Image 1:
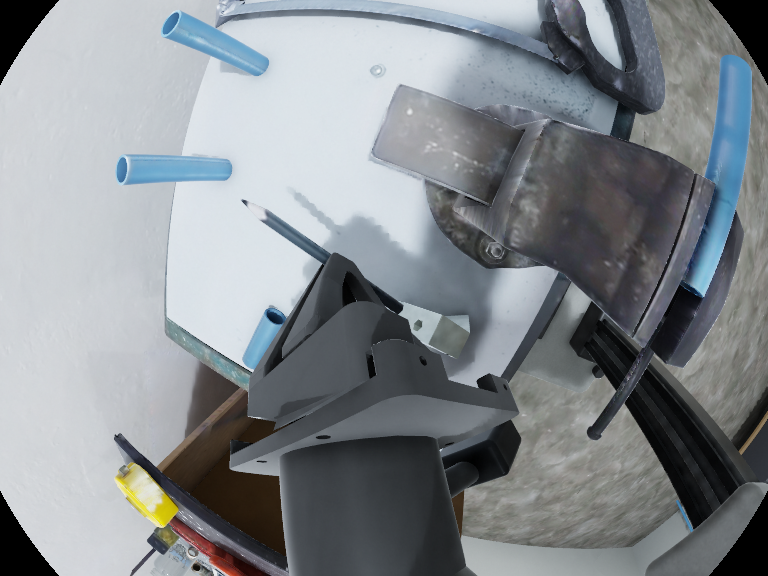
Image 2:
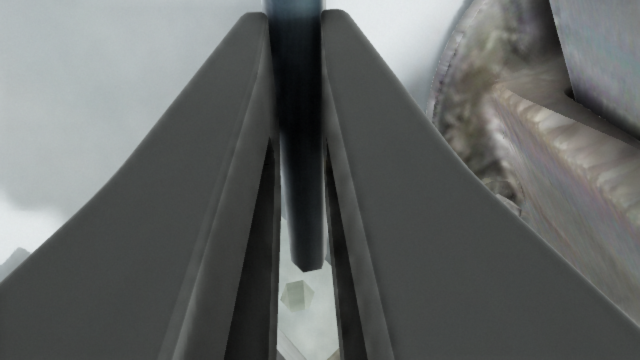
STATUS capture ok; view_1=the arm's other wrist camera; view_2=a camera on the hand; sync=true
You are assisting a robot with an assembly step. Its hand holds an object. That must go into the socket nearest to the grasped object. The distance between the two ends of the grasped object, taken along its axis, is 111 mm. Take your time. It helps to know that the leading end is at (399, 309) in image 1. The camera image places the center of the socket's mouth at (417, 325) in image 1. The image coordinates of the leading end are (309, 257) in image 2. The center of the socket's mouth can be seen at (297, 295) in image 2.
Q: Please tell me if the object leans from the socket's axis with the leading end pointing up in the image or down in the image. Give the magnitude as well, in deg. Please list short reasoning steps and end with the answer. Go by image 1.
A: Leading end at (399, 309)
50 mm back along its center line: (334, 264)
If it were straight, that would be at (334, 270)
The difference has a component of 5.5 px up in the image
At about 1.88 px/mm, that's 5.5 / 1.88 = 2.9 mm
Its back end leans asin(2.9 / 50) = 3° that way, so its leading end points down in the image
Final answer: 3 degrees down
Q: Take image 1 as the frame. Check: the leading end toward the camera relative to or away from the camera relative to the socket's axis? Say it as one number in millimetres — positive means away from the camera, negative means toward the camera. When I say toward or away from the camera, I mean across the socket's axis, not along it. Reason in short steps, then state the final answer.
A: Image 1: leading end at (399, 309), socket at (417, 325)
Image 2: leading end at (309, 257), socket at (297, 295)
Let g be the gap along the axis, d the offset away from image 1's camera, and s the offset downward in image 1
s ≈ -3.0 mm
In image 1 it looks 14.5 mm out along the axis: 0.74 g + 0.67 d + 0.01 s = 14.5
In image 2 it looks 7.4 mm out along the axis: 0.34 g + 0.81 d - 0.47 s = 7.4
Solving: g = 20.9 mm, d = -1.4 mm
Final answer: -1.4
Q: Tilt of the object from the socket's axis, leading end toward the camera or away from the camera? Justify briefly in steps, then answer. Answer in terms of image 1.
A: If it were straight, the object would be seen about 52° from end-on
It's seen about 58° from end-on
Its back end leans 58 - 52 = 6° away from the camera, so its leading end points toward the camera
Final answer: Toward
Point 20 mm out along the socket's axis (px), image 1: (397, 313)
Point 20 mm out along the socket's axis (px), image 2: (294, 262)
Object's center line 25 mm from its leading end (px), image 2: (304, 179)
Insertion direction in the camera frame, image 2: [-0.01, 0.57, 0.82]
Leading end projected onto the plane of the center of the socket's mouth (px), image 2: (310, 293)
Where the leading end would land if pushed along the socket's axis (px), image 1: (421, 322)
